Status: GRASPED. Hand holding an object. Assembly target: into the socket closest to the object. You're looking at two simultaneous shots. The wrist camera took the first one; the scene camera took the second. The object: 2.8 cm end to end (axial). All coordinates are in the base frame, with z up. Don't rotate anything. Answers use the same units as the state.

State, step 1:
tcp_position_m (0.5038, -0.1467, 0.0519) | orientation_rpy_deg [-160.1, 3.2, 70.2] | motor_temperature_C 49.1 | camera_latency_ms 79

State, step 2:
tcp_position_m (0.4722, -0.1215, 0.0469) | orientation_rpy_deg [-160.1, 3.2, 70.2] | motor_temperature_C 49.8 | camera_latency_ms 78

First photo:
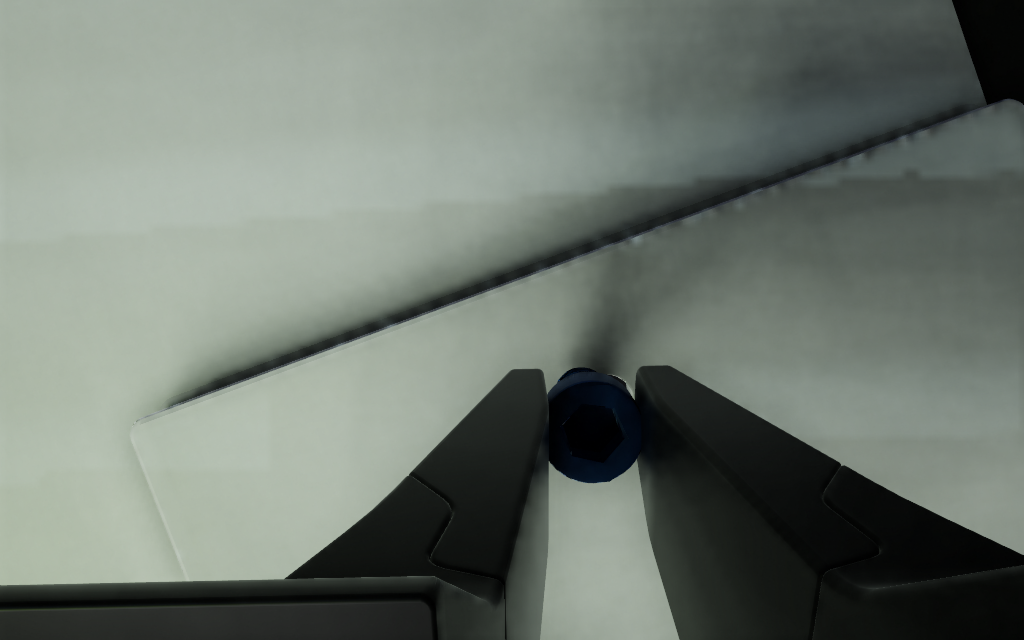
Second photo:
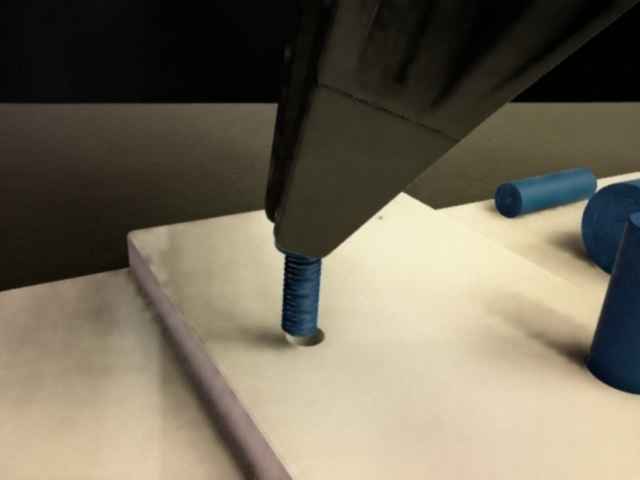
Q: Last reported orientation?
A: [-160.1, 3.2, 70.2]
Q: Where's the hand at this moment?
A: (0.4722, -0.1215, 0.0469)
